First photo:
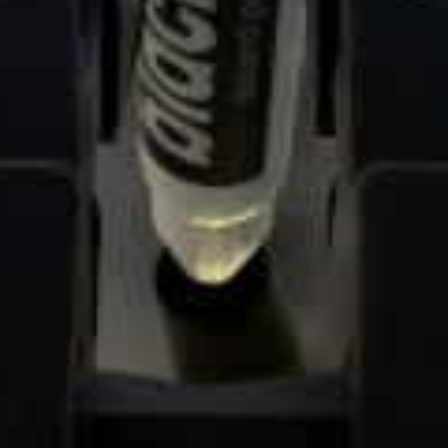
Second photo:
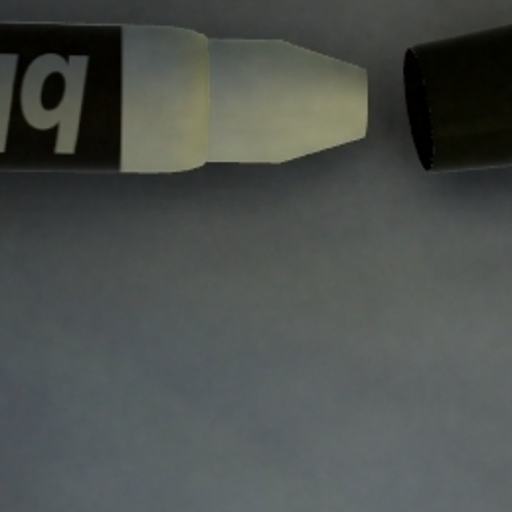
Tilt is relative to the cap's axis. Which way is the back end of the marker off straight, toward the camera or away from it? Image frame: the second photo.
Away from the camera, by 5°.

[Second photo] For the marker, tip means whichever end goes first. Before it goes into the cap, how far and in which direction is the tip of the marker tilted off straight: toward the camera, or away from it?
5° toward the camera

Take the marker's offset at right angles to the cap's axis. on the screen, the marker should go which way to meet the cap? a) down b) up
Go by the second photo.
a

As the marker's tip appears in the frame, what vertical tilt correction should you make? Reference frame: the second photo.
Tip tilted up

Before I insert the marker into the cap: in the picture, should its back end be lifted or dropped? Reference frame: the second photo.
Dropped

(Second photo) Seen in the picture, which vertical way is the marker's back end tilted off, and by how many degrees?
Up, 10°
